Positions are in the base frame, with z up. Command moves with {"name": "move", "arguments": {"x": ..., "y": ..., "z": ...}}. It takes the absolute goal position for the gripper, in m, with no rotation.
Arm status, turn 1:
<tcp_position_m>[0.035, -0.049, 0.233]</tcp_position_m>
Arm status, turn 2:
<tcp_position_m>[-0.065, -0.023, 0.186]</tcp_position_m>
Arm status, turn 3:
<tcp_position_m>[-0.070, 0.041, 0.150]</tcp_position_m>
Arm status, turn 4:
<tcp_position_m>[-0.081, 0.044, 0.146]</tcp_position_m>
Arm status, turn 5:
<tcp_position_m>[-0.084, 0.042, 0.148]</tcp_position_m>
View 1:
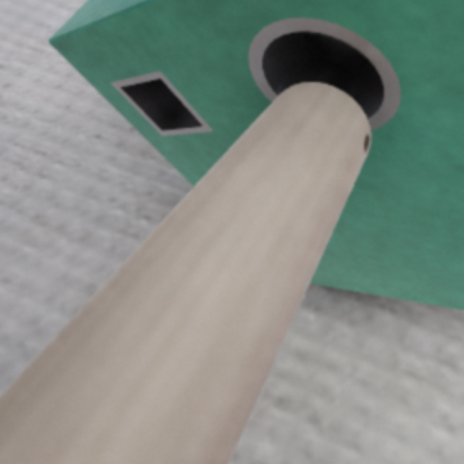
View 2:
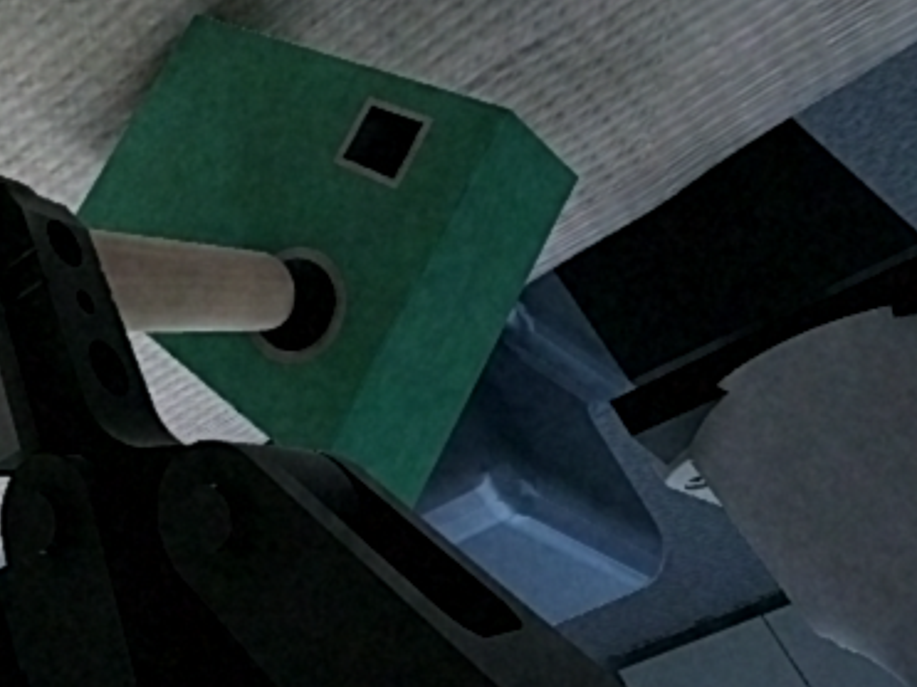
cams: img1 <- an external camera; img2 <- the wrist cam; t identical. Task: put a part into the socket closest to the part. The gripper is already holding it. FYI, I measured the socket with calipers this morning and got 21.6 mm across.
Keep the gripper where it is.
{"name": "move", "arguments": {"x": -0.084, "y": 0.042, "z": 0.148}}
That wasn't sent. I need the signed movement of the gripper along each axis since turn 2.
[-0.019, 0.065, -0.038]
